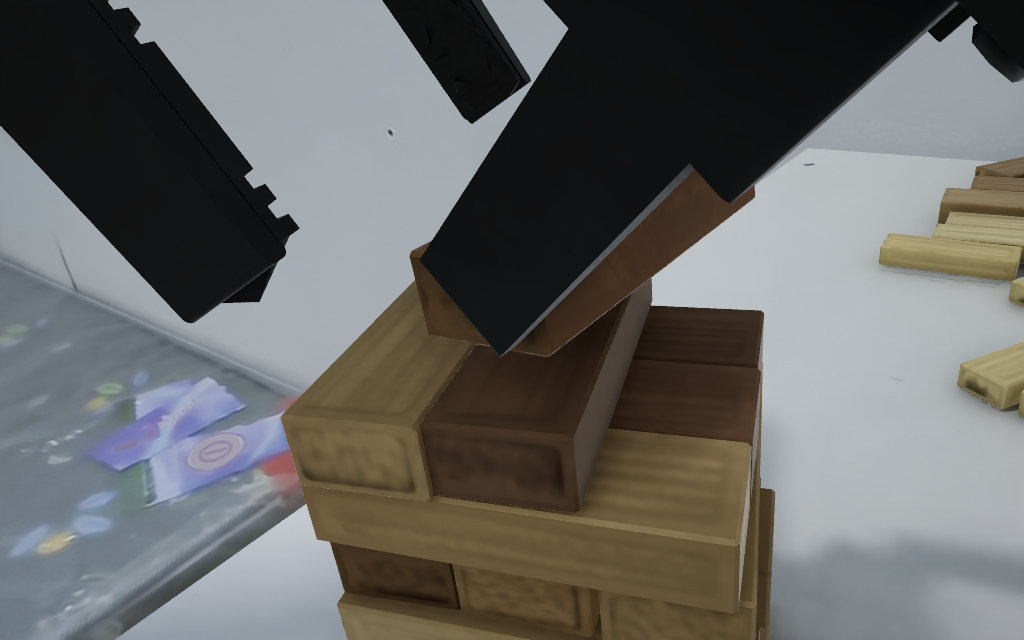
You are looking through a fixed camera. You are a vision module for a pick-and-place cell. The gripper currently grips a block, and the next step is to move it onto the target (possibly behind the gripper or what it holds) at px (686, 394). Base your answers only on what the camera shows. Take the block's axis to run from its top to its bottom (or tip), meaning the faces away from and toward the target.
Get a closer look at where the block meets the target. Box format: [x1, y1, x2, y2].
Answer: [420, 0, 920, 500]
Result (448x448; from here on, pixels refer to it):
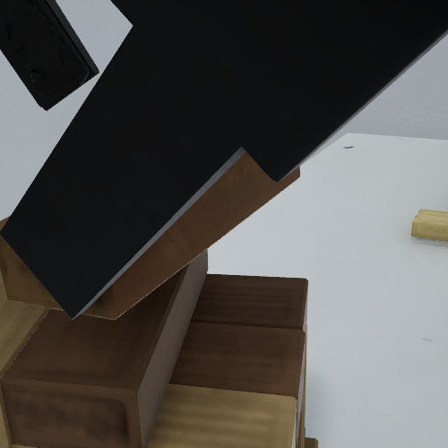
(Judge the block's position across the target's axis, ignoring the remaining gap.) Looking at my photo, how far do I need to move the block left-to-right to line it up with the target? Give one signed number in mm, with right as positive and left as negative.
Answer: +11.4 mm
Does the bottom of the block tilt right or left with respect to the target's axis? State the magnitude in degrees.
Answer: right, 4°
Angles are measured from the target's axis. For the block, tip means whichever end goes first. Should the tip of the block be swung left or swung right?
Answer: It should be swung left.
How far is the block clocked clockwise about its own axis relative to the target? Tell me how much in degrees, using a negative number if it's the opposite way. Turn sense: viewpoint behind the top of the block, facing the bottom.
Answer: 19
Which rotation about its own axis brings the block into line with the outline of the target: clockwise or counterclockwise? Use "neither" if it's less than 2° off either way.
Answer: counterclockwise
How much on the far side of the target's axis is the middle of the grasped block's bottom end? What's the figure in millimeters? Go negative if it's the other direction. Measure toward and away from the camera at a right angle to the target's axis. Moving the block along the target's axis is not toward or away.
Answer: 7.2
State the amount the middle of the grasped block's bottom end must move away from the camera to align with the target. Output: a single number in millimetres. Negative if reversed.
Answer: -7.2
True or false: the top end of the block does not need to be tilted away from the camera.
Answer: True
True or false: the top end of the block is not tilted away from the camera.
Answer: False
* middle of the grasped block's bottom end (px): [172, 232]
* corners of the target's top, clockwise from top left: [190, 319], [305, 327], [299, 395], [167, 382]
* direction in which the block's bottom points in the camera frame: [0.18, 0.90, 0.39]
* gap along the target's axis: 21.9 mm
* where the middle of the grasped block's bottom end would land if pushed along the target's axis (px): [178, 334]
